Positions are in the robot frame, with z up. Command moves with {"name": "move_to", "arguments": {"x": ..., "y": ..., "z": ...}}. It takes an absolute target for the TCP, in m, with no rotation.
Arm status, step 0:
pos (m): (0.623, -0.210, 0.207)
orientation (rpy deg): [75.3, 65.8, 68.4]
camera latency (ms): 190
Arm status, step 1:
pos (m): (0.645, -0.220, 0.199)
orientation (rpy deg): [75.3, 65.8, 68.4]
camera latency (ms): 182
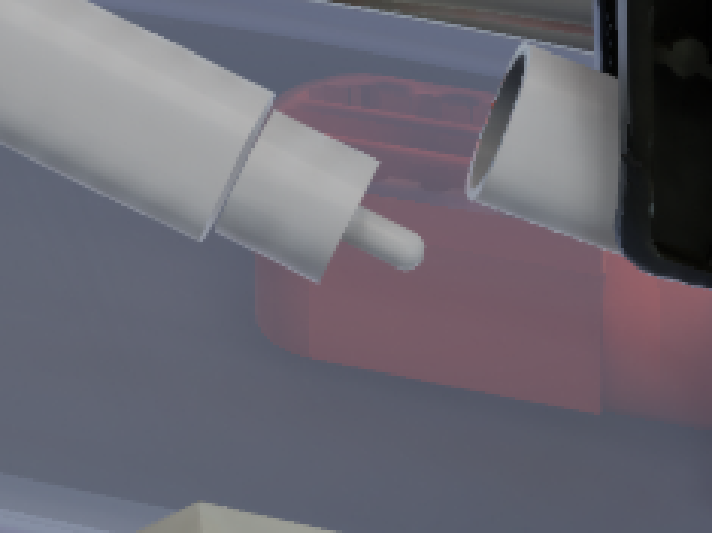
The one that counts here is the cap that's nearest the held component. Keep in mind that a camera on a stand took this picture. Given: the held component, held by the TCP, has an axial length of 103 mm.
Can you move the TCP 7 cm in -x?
{"name": "move_to", "arguments": {"x": 0.575, "y": -0.220, "z": 0.199}}
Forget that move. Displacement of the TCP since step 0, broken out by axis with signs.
(0.022, -0.010, -0.008)
